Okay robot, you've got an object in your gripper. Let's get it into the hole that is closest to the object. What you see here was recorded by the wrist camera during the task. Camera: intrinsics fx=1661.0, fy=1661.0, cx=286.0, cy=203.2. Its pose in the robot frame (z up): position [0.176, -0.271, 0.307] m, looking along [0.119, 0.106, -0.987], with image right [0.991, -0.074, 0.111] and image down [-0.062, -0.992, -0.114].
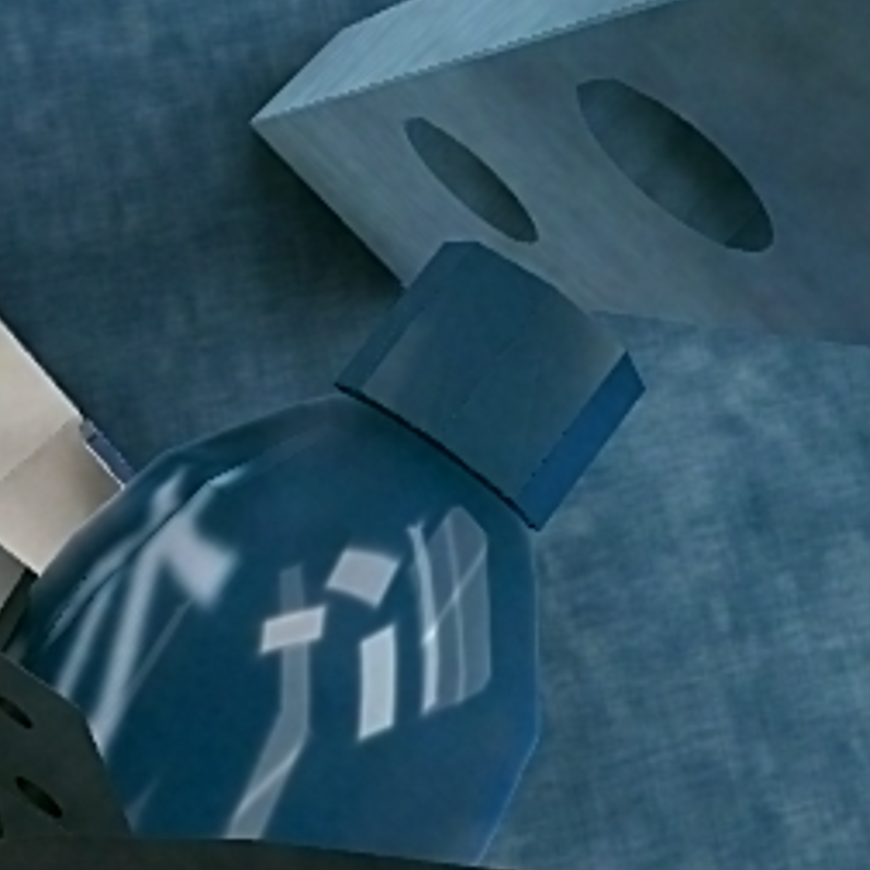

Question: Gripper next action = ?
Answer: Swing the object's rear end 6.3 degrees to the left, pivoting on its leading end. Move the object 0.7 mm to the left and 3.4 mm further from the camera. Then slide it straight in.
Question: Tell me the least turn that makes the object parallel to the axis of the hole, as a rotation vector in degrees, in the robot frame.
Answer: [1, -1, -6]
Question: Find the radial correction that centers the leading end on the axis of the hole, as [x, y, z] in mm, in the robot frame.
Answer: [-0.1, 0.1, -3.4]
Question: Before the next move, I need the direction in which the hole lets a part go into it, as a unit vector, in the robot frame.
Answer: [0.75, 0.66, 0.00]
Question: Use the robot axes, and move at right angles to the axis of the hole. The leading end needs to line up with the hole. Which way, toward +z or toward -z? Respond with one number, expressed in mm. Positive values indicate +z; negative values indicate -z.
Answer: -3.4
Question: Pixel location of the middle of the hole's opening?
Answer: (671, 165)
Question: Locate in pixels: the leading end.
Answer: (544, 312)
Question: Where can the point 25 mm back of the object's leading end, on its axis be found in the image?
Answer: (373, 542)
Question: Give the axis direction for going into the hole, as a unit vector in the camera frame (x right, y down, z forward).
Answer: [0.69, -0.70, 0.16]
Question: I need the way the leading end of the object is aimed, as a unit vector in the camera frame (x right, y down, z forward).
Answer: [0.61, -0.77, 0.17]
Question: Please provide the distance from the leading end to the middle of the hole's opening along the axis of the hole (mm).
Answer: 19.0
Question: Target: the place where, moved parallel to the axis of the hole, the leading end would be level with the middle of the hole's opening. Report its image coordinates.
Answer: (685, 161)
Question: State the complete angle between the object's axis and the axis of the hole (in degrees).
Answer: 6.3
